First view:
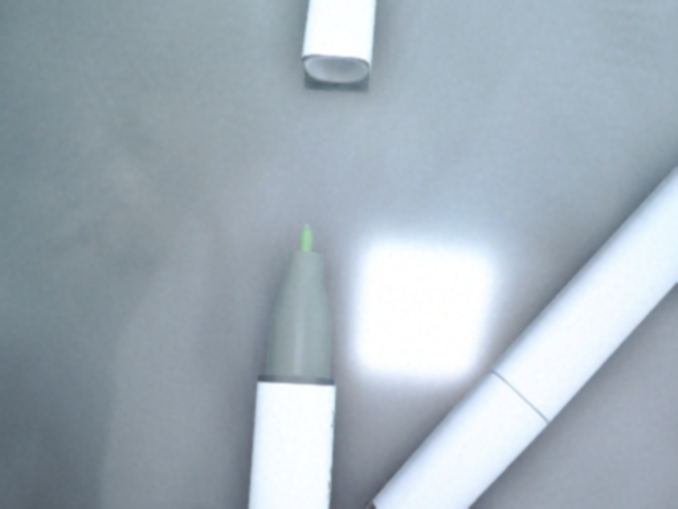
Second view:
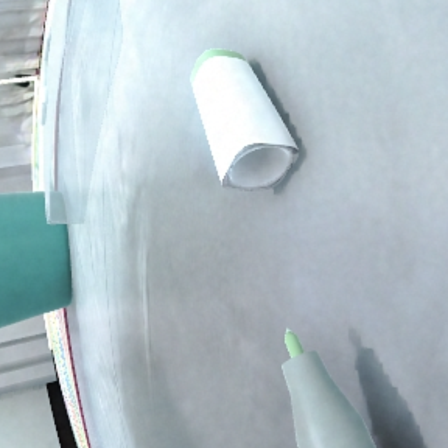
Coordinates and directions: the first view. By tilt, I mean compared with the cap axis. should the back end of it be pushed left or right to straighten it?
left
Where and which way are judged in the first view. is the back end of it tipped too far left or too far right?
right
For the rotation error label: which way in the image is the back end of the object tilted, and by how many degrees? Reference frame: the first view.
Right, 2°
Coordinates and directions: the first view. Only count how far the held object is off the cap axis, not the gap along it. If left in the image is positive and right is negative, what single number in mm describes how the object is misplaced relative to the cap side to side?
+3 mm
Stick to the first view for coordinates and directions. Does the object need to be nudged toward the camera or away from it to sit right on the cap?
Away from it
